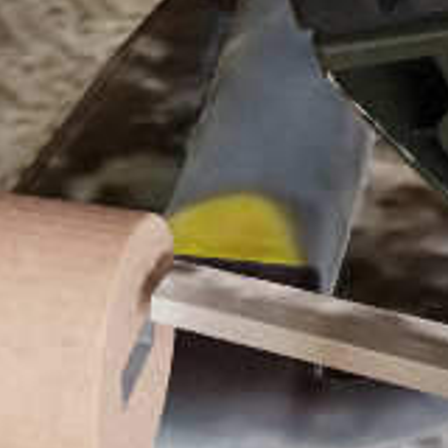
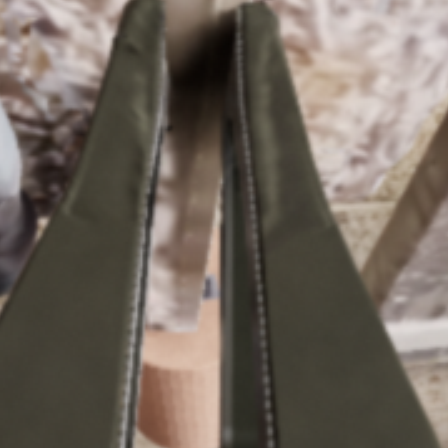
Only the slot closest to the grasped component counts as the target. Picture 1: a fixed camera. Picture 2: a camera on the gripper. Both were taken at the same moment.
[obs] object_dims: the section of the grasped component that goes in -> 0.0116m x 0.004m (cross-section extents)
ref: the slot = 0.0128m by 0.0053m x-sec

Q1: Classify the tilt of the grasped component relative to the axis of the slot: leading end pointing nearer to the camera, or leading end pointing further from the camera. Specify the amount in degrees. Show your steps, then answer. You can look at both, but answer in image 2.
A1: If it were straight, the grasped component would be seen about 27° from end-on
It's seen about 30° from end-on
Its rear end leans 30 - 27 = 3° further from the camera, so its leading end points nearer to the camera
Answer: Nearer, 3 degrees

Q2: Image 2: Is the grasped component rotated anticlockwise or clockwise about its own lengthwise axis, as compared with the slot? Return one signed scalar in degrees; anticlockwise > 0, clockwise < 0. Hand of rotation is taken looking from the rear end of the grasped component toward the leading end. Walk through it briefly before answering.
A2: Across its leading end, its midline runs from [147, 323] to [197, 326]
Matched to the slot, that would run from [147, 327] to [196, 321]
So it's rolled about 12° clockwise
Answer: -12

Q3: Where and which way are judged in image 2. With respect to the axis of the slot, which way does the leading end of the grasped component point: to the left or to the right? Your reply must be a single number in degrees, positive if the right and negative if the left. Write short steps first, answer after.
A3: Leading end at [172, 324]
50 mm back along its center line: [185, 174]
If it were straight, that would be at [155, 187]
The difference has a component of 31.1 px to the right
At about 6.02 px/mm, that's 31.1 / 6.02 = 5.2 mm
Its rear end leans asin(5.2 / 50) = 6° that way, so its leading end points to the left
Answer: -6

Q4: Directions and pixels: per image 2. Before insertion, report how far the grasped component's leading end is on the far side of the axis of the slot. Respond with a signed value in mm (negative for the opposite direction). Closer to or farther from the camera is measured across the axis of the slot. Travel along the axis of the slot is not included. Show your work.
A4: Image 2: leading end at [172, 324], slot at [183, 291]
Image 1: leading end at [159, 288], slot at [138, 357]
Let g be the gap along the axis, d the offset away from image 2's camera, and s the offset to the right in image 2
s ≈ -3.1 mm
In image 2 it looks -6.9 mm out along the axis: 0.49 g + 0.87 d + 0.01 s = -6.9
In image 1 it looks 1.5 mm out along the axis: 0.97 g + 0.15 d - 0.19 s = 1.5
Solving: g = 2.4 mm, d = -9.2 mm
Answer: -9.2
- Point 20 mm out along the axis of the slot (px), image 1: [287, 379]
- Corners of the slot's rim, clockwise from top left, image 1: [150, 311], [152, 342], [125, 404], [123, 372]
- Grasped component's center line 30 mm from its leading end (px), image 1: [379, 343]
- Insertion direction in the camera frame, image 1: [-0.95, -0.13, 0.29]
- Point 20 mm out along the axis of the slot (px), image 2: [179, 243]
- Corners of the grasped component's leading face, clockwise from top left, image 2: [148, 315], [197, 318], [196, 334], [147, 331]
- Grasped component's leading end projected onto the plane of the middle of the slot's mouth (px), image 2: [173, 329]
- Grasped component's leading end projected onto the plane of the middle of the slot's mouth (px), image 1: [142, 286]
